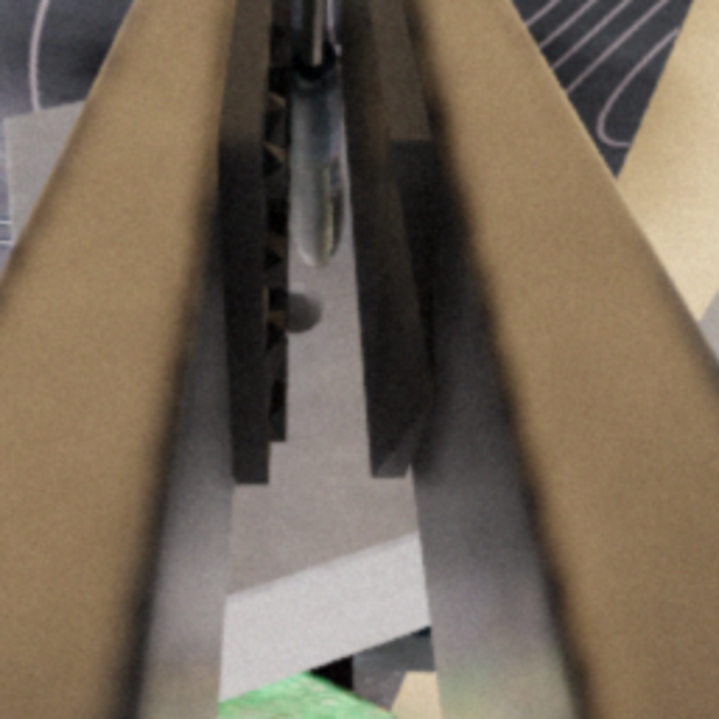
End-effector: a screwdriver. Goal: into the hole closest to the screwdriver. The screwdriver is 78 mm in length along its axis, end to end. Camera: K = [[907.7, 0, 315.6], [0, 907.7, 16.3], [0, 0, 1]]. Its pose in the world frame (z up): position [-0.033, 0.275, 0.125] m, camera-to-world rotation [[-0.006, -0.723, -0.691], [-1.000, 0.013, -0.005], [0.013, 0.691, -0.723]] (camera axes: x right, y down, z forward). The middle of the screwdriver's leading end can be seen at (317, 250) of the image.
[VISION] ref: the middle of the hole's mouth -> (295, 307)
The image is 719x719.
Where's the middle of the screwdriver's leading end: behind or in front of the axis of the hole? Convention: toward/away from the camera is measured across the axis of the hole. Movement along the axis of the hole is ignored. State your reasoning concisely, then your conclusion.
Leading end at (317, 250), hole at (295, 307)
Gap along the axis ≈ 9.7 mm
Pushed straight in, it lands at (318, 287)
Its miss has a component of 19.5 px away from the viewer
Scale that way ≈ 6.48 px/mm
Offset = 19.5 / 6.48 = 3.0 mm
So: behind
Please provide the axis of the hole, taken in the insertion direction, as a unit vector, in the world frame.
[-1.00, 0.00, 0.00]
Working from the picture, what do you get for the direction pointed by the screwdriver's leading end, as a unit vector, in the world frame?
[-0.99, 0.00, -0.15]
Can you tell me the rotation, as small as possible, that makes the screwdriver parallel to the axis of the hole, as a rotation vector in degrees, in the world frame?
[0, 9, 0]
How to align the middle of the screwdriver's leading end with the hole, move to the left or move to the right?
left
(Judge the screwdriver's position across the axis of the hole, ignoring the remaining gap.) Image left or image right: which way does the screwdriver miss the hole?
Image right
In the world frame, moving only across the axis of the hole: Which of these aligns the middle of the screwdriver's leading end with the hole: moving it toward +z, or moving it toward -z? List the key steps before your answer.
Move to the right ≈ -3.3 mm, along [0.00, -1.00, -0.02]
Move away from the viewer ≈ -3.0 mm, along [0.00, 0.02, -1.00]
z: -3.3 × -0.02 + -3.0 × -1.0 = 3.1 mm
So: +z
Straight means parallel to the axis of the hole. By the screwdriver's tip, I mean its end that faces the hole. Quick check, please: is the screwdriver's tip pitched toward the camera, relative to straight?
No
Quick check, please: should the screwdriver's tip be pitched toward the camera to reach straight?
Yes
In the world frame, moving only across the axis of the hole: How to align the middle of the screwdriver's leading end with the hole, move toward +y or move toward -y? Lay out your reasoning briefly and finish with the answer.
Move to the right ≈ -3.3 mm, along [0.00, -1.00, -0.02]
Move away from the viewer ≈ -3.0 mm, along [0.00, 0.02, -1.00]
y: -3.3 × -1.0 + -3.0 × 0.02 = 3.2 mm
So: +y
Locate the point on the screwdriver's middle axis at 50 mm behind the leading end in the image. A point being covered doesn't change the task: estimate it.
(317, 27)
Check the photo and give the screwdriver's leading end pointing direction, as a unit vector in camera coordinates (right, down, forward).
[0.00, 0.61, 0.79]
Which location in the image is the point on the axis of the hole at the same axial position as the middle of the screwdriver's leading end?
(294, 270)
